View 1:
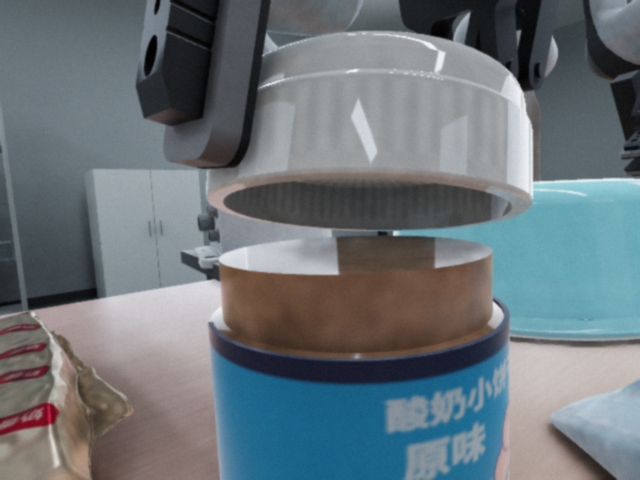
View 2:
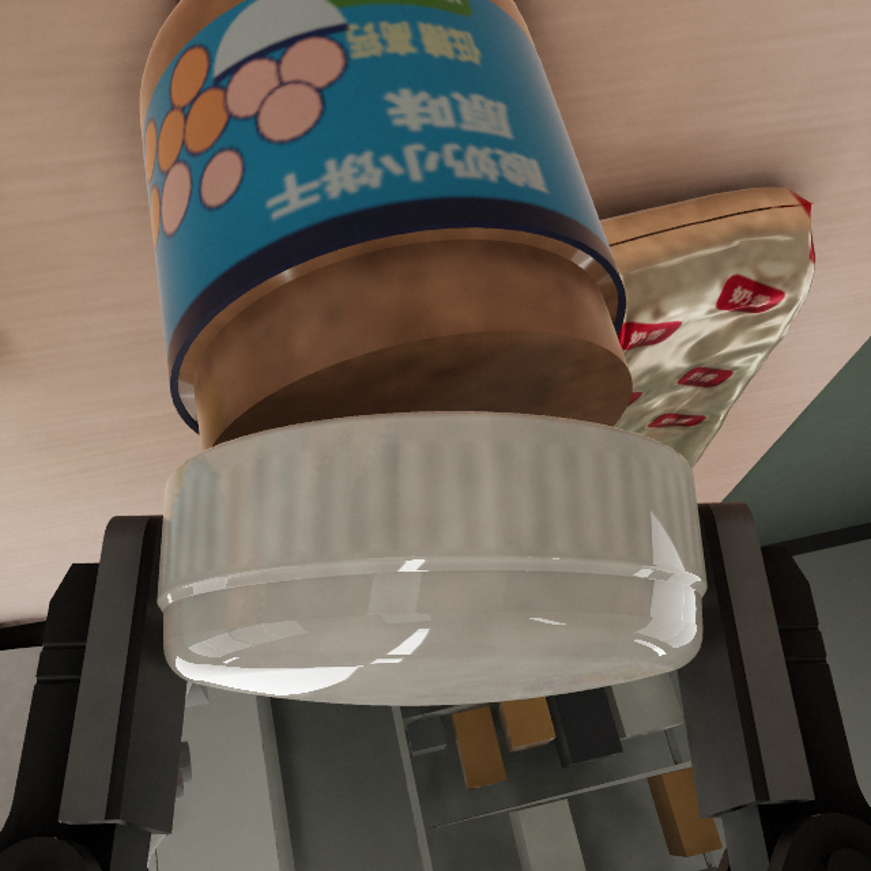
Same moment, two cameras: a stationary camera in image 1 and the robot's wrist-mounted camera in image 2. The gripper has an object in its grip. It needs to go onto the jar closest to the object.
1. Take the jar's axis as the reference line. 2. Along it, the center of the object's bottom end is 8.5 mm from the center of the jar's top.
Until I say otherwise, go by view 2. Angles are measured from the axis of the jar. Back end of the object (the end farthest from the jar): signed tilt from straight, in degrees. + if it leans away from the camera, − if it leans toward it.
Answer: 5°
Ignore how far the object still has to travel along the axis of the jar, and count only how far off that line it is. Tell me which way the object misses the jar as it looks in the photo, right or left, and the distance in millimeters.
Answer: Left, 0.7 millimeters
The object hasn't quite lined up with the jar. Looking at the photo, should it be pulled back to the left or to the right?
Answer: It should be pulled back to the right.
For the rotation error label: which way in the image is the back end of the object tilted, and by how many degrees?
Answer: Left, 12°
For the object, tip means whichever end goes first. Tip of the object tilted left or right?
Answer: Right
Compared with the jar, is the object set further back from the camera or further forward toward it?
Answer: Further forward
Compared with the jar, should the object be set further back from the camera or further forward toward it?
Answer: Further back
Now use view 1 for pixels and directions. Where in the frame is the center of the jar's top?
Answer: [351, 248]
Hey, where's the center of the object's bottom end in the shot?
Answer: [361, 213]
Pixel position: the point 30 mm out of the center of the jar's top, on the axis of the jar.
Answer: [347, 120]
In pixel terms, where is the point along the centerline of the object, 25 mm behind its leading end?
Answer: [364, 110]
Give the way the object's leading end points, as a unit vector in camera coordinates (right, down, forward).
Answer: [-0.04, 0.99, -0.09]
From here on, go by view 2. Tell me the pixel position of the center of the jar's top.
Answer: [423, 447]
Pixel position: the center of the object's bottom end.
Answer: [430, 496]
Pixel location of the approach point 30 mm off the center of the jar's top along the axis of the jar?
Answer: [472, 652]
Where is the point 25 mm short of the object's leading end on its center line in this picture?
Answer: [435, 684]
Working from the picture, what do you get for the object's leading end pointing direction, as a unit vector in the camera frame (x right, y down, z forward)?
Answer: [-0.03, -0.95, 0.31]
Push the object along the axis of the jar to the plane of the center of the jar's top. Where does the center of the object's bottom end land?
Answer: [417, 441]
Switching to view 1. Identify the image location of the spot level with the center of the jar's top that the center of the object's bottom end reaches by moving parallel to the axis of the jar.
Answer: [362, 249]
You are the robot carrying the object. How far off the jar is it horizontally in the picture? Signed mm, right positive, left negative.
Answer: +2.6 mm
